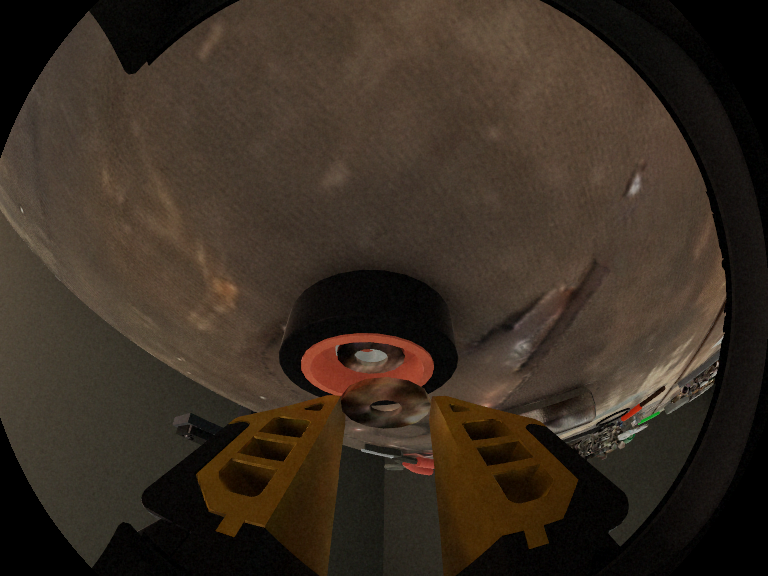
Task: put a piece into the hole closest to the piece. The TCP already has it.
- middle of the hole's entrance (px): (366, 374)
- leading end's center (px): (385, 403)
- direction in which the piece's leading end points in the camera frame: [0.01, -0.56, 0.83]
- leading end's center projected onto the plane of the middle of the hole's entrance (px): (385, 367)

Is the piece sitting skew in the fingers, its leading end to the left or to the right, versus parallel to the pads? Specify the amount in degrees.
Hard to tell from this view: somewhere between 27 deg left and 8 deg right. I'd look again from closer, or from another side.

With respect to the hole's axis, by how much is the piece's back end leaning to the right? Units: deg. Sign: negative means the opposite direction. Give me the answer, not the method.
-1

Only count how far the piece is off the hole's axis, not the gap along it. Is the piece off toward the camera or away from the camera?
toward the camera

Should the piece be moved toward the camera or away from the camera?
away from the camera

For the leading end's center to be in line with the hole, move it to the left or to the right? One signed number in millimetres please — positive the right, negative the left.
-7.2

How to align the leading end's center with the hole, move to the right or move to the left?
left

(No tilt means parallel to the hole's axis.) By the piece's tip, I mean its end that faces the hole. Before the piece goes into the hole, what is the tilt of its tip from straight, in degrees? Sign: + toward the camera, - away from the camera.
-11°

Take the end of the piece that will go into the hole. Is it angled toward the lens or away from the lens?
Away from the lens
